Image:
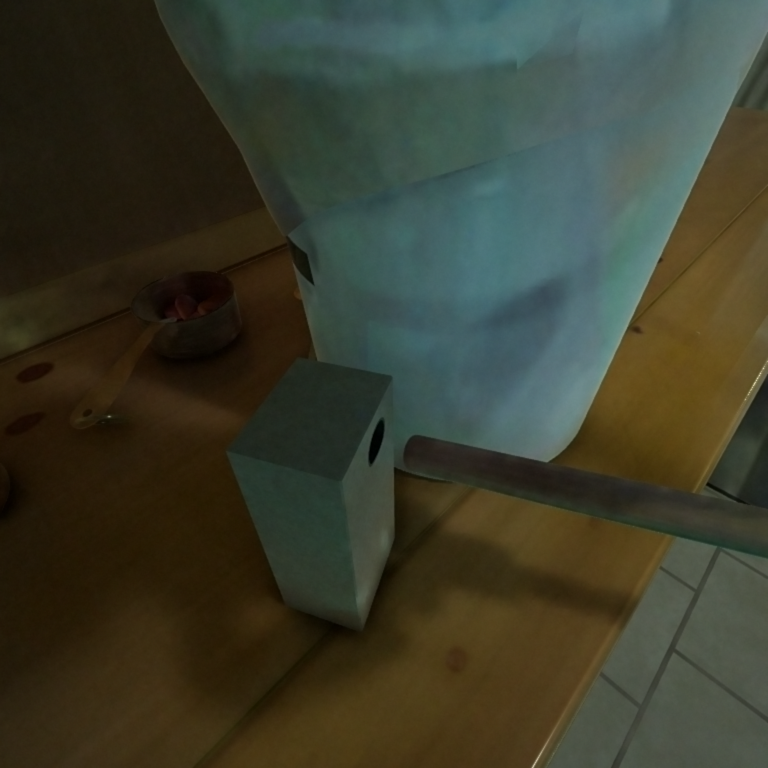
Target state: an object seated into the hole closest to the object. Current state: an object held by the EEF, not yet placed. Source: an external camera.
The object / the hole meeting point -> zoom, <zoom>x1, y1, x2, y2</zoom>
<zoom>300, 350, 520, 570</zoom>
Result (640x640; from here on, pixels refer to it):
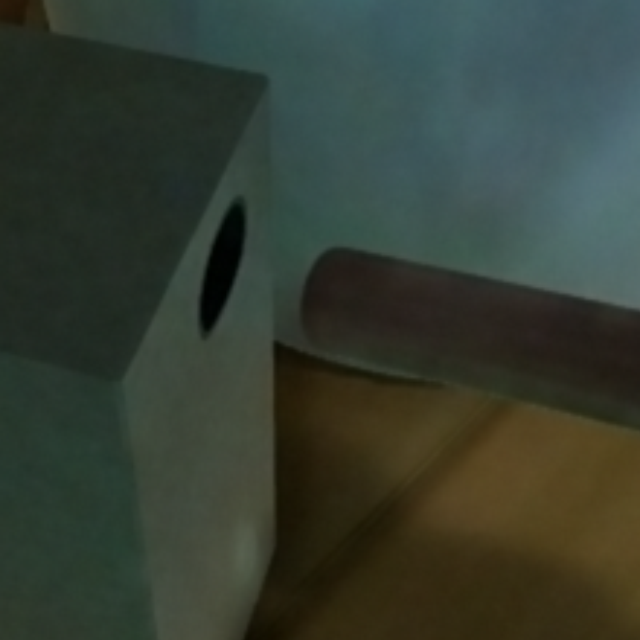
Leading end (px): (307, 293)
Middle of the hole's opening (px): (223, 267)
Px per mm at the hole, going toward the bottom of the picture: 9.1
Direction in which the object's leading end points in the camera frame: [-0.93, -0.16, 0.32]
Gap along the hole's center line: 9.8 mm
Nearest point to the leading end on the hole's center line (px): (308, 287)
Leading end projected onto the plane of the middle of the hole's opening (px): (222, 272)
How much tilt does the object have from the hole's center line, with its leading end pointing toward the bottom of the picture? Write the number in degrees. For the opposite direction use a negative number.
+1.2
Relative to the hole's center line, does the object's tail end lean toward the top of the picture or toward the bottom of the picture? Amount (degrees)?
1.2° up
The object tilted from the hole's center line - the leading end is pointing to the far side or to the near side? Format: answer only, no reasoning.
Far side
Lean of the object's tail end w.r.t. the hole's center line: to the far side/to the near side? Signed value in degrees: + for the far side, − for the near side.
-4.3
